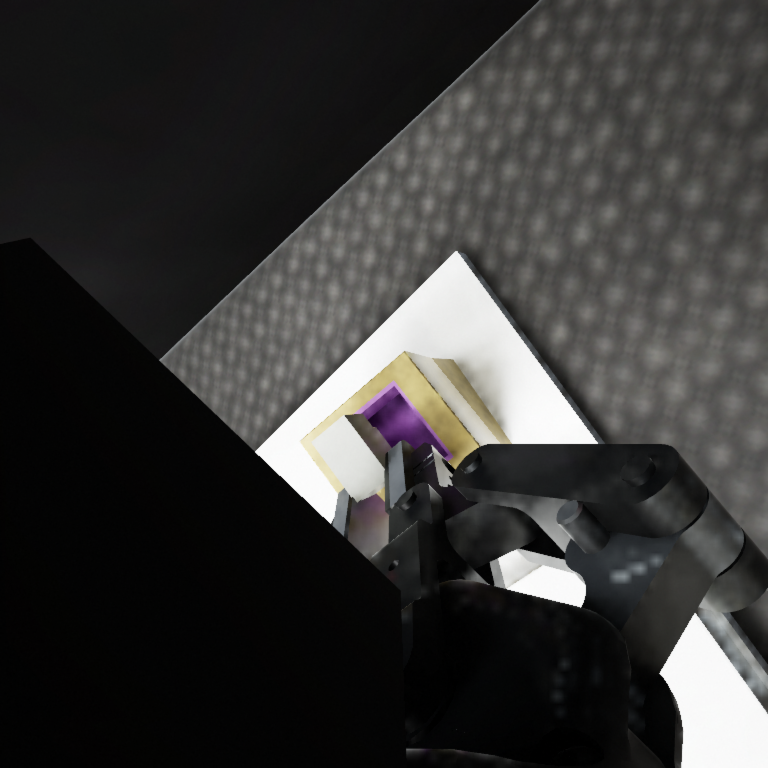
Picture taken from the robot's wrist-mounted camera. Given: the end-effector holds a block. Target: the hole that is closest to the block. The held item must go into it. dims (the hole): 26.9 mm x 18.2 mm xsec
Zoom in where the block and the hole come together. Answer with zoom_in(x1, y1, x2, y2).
zoom_in(220, 300, 480, 560)
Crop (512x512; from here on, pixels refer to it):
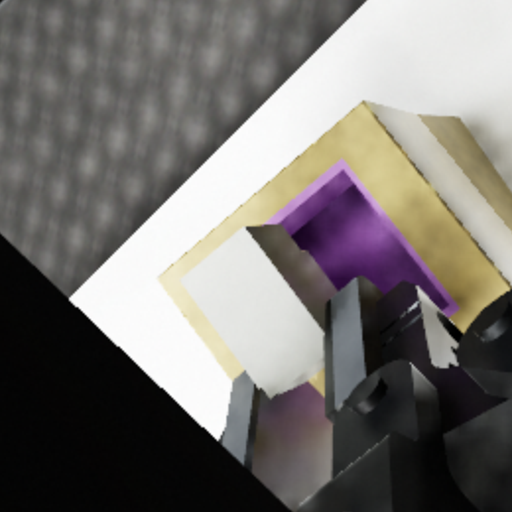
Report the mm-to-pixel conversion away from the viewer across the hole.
6.2
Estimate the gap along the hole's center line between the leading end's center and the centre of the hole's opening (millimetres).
0.7 mm
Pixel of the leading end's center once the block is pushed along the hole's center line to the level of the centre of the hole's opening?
(312, 297)
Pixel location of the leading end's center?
(311, 297)
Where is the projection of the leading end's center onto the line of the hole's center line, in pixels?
(350, 272)
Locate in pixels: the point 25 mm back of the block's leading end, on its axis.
(258, 312)
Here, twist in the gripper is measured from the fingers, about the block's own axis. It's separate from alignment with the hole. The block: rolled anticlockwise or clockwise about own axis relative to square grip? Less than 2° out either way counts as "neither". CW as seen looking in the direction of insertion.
neither
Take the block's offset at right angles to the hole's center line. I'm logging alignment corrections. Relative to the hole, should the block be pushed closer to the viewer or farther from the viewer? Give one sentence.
It should be pushed closer to the viewer.
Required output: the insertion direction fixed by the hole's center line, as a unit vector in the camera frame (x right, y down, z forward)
[0.29, 0.02, 0.96]
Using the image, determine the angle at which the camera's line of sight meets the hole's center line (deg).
16.0°
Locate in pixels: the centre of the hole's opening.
(351, 272)
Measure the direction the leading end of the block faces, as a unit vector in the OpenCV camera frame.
[0.29, 0.01, 0.96]
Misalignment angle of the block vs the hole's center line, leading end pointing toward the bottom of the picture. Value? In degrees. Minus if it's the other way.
-0.7
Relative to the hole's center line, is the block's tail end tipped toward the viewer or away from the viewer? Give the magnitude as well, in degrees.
toward, 0.1°
